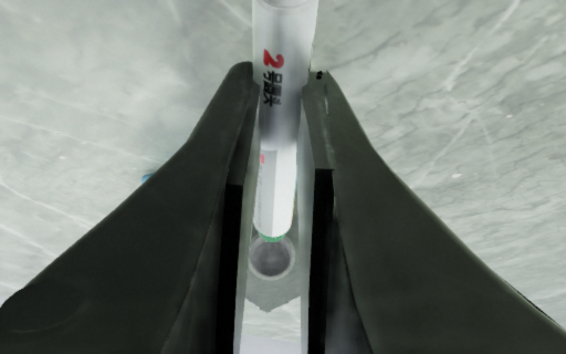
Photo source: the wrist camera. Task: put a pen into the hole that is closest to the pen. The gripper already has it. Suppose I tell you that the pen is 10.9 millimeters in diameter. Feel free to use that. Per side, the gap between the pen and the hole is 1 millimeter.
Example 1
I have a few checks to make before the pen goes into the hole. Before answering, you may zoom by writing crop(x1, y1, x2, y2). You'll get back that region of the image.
crop(180, 130, 330, 280)
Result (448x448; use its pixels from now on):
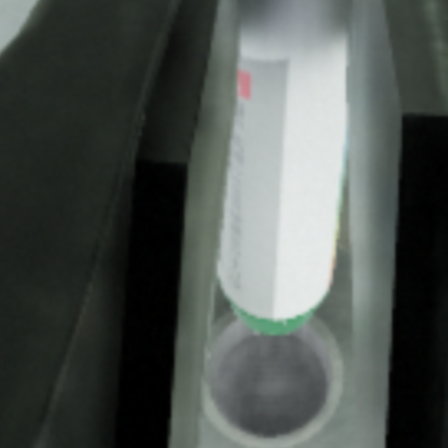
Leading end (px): (273, 294)
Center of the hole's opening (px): (269, 373)
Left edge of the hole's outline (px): (206, 373)
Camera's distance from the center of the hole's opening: 18.5 cm
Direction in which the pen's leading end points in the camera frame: [-0.04, 0.44, 0.90]

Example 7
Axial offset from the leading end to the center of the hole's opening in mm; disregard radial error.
Unclear when looking along the axis: roughly 0 to 19 mm. A side view would settle it.
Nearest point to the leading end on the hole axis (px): (268, 368)
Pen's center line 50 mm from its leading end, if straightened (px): (267, 216)
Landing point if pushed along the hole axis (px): (274, 302)

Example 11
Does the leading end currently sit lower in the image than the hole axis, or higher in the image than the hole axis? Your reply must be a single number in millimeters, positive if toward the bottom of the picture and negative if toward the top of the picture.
-7.3

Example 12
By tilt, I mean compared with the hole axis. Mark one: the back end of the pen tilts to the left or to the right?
right

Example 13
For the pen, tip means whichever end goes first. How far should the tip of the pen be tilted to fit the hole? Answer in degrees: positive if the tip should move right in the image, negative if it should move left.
+1.6°

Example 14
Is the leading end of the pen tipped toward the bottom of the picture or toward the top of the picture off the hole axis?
Down

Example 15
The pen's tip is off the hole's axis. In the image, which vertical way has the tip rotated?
Down
